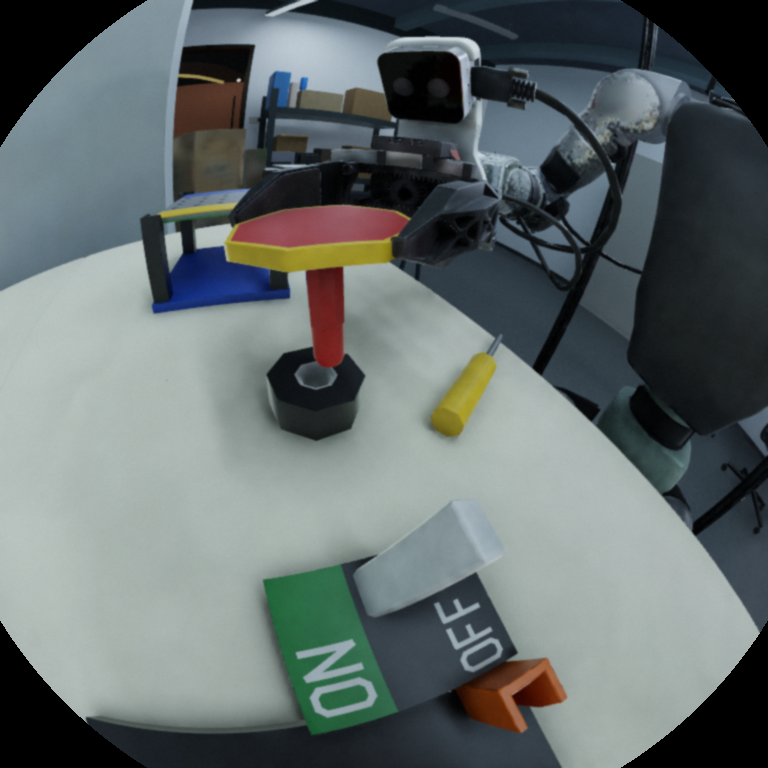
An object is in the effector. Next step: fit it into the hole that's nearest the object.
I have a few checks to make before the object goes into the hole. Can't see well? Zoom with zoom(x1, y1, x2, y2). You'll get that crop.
zoom(220, 240, 420, 440)
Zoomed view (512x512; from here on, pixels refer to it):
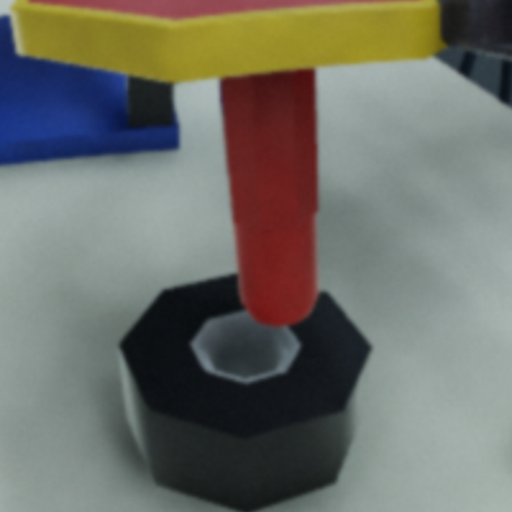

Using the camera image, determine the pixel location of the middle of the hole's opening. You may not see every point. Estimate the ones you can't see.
(245, 344)

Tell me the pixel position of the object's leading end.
(280, 307)

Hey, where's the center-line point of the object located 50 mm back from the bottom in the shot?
(264, 13)

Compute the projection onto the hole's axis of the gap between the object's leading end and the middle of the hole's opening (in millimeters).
14.0 mm

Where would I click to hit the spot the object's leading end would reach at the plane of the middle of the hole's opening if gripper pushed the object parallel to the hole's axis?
(276, 369)

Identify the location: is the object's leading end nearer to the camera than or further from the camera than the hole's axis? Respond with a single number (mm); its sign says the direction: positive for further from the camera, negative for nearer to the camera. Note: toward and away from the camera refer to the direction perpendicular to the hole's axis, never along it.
-6.4

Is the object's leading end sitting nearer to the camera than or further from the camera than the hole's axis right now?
Nearer

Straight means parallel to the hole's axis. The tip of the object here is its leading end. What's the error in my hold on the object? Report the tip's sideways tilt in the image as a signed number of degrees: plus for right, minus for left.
6°
